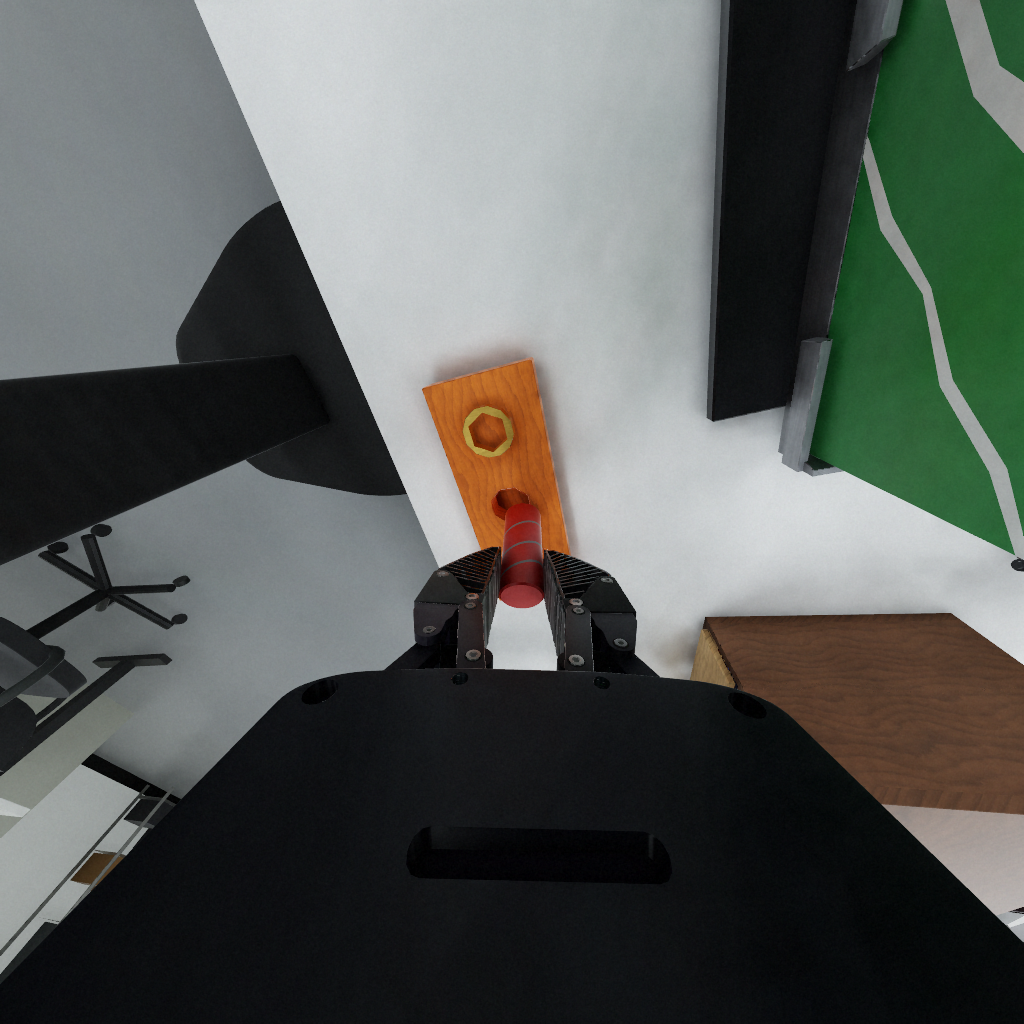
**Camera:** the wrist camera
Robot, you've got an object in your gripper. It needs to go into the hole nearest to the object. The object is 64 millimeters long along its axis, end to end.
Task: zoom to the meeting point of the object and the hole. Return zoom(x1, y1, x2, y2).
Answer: zoom(440, 410, 630, 600)
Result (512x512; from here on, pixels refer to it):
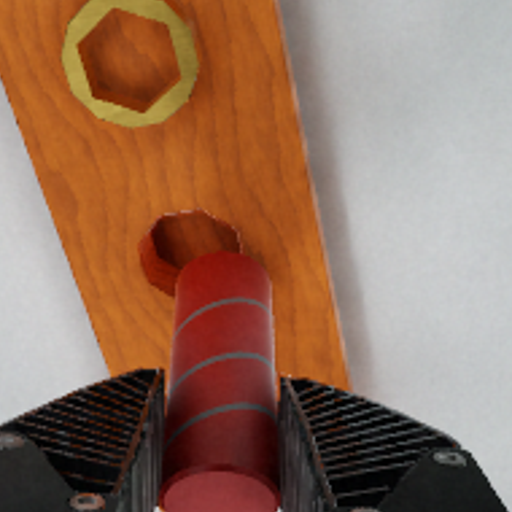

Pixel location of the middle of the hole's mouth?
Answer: (191, 258)

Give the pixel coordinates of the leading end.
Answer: (223, 285)

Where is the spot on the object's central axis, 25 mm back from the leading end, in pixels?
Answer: (222, 357)

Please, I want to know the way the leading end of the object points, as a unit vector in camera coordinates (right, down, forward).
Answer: [0.04, -0.66, 0.75]

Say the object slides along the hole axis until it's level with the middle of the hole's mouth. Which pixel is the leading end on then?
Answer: (225, 275)

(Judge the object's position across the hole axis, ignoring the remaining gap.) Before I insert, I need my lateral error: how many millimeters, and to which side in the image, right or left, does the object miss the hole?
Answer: 9 mm, right

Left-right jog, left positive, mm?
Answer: 9 mm

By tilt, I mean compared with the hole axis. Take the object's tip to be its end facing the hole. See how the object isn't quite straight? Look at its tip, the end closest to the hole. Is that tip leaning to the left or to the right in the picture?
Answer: Left

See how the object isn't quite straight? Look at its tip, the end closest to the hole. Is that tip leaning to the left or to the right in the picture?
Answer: Left

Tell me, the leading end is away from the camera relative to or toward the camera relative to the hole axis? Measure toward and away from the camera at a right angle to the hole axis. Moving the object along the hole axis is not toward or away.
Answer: Away

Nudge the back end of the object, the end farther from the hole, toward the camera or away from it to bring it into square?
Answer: Toward the camera

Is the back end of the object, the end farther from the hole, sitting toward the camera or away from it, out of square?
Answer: Away from it

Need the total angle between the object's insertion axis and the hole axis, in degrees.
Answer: 11
